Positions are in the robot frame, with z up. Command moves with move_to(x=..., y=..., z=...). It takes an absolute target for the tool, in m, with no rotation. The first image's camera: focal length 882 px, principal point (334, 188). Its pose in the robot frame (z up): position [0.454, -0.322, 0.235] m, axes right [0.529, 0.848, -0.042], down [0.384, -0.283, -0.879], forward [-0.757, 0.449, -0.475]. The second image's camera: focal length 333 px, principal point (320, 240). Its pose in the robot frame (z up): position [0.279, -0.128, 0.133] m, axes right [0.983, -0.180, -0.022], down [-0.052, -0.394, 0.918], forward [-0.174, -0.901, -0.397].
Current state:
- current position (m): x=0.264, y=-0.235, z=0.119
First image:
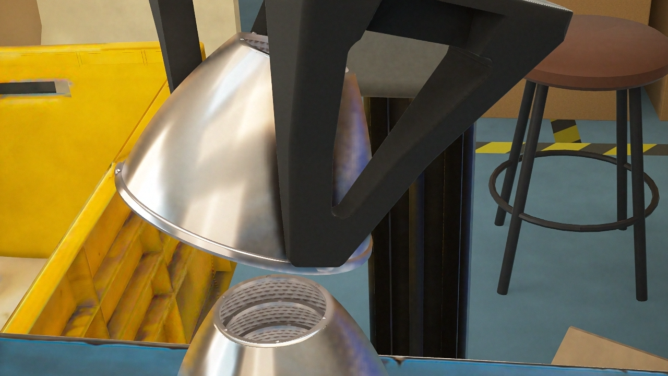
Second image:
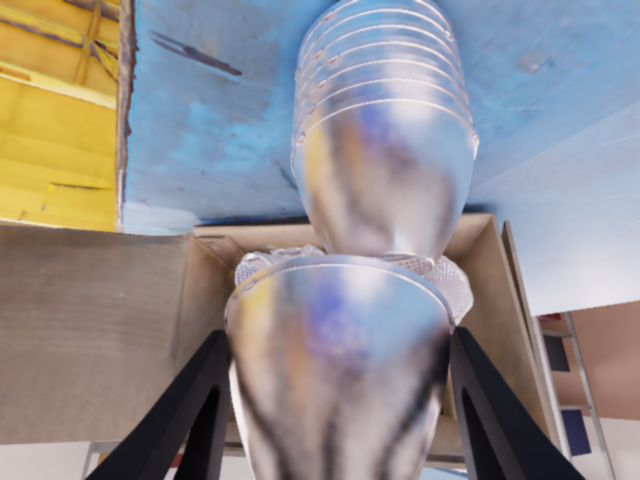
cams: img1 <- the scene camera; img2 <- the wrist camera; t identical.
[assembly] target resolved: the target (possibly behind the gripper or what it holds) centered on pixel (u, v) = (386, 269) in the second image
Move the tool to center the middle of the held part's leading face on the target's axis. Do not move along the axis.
move_to(x=0.281, y=-0.238, z=0.119)
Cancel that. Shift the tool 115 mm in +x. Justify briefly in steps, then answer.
Now at x=0.264, y=-0.235, z=0.119
Move by x=0.115, y=0.000, z=0.000
x: 0.264 + 0.115 = 0.379
y: -0.235 + 0.000 = -0.235
z: 0.119 + 0.000 = 0.119
=> move_to(x=0.379, y=-0.235, z=0.119)
